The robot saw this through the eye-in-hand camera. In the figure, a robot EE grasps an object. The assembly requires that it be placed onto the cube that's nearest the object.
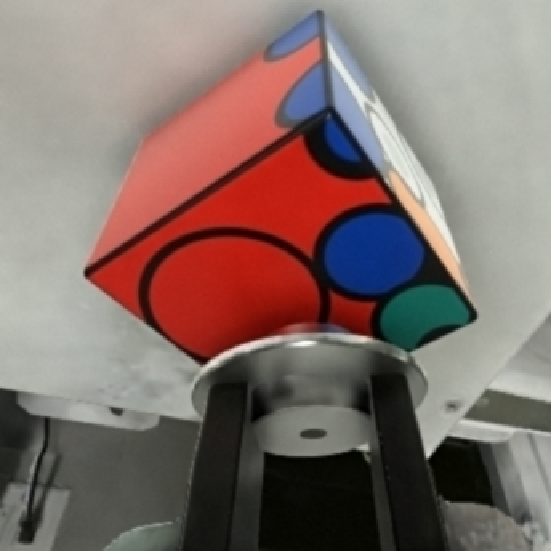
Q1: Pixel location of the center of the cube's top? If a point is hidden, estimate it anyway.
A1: (294, 300)

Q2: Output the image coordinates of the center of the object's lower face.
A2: (310, 348)

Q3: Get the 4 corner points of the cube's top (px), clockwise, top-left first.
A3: (77, 276), (331, 106), (482, 321), (270, 422)

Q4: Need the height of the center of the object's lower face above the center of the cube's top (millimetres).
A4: 5

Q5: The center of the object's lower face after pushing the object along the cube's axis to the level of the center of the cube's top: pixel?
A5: (309, 329)

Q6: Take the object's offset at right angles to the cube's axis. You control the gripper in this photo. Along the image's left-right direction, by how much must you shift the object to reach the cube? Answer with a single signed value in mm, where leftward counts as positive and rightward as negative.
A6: +3 mm

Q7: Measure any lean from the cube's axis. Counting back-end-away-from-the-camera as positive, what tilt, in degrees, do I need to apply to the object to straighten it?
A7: -14 degrees

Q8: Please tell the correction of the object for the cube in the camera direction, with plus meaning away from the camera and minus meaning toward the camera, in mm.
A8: -8 mm

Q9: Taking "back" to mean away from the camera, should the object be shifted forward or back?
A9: forward
